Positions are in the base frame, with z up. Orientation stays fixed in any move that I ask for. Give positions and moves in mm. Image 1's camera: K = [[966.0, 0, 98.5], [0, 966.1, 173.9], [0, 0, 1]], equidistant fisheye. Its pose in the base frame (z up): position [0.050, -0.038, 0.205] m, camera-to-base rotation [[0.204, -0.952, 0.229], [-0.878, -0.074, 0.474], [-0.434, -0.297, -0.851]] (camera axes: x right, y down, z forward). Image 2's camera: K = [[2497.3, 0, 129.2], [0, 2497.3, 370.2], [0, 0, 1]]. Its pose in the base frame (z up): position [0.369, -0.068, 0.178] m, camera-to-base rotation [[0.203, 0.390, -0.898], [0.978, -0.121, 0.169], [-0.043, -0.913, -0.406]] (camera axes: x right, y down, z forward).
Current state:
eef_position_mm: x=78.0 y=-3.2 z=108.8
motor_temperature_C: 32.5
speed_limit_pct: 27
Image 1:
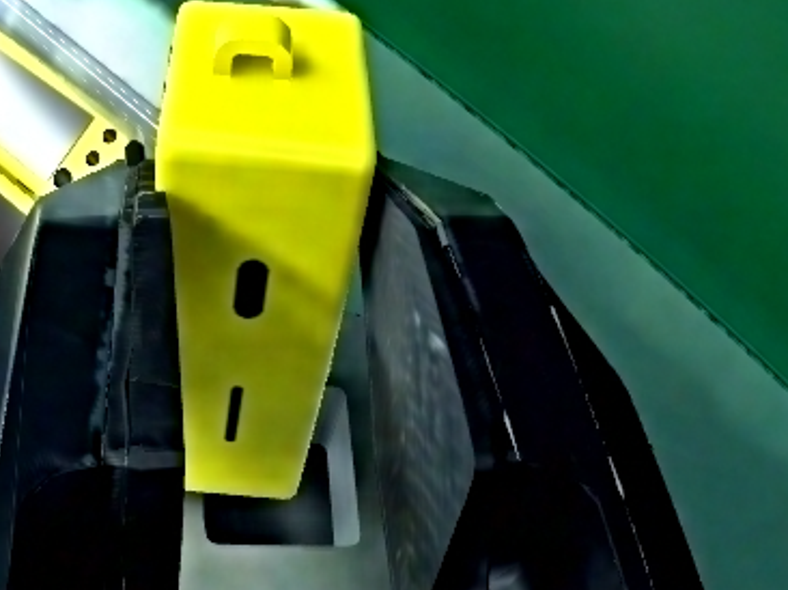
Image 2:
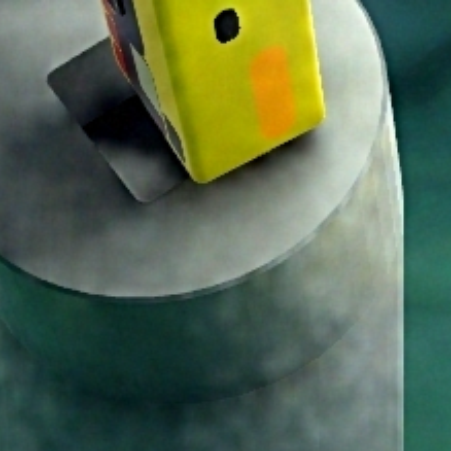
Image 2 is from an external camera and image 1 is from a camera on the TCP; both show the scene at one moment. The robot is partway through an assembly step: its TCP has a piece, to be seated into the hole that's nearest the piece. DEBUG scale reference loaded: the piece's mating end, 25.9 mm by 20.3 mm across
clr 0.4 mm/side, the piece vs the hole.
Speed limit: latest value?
27%
